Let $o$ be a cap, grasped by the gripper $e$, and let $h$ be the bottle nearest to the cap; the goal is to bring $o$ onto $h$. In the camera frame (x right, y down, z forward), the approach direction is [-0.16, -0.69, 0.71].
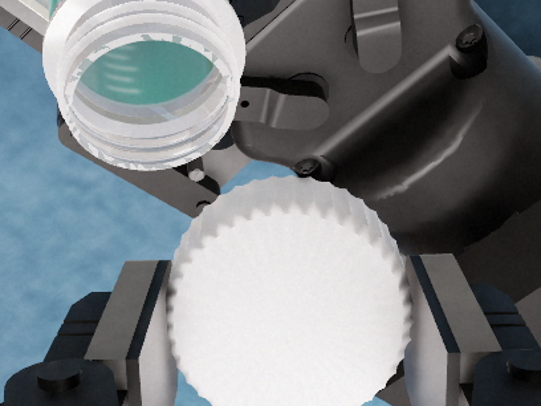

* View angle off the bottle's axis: 37.5°
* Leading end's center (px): (287, 285)
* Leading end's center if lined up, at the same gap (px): (170, 261)
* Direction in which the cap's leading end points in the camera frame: [-0.01, -0.32, 0.95]
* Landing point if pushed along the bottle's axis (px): (252, 133)
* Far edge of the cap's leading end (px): (297, 389)
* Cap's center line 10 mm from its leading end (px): (288, 311)
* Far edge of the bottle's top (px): (165, 169)
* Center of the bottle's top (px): (151, 105)
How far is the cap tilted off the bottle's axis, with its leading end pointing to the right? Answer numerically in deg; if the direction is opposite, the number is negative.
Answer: 5.9
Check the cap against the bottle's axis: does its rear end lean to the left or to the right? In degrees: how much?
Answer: 5.9° left
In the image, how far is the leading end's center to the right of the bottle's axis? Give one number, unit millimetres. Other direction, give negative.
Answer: 17.0
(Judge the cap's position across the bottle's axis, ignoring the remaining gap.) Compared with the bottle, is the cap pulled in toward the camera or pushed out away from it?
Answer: Pushed out
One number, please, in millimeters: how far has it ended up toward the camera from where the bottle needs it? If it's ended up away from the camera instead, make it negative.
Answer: -10.1 mm
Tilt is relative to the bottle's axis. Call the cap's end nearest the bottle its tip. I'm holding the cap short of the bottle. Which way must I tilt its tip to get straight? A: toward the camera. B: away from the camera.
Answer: A
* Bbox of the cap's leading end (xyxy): [170, 173, 403, 389]
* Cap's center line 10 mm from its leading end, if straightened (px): (298, 334)
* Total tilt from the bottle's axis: 26.7°
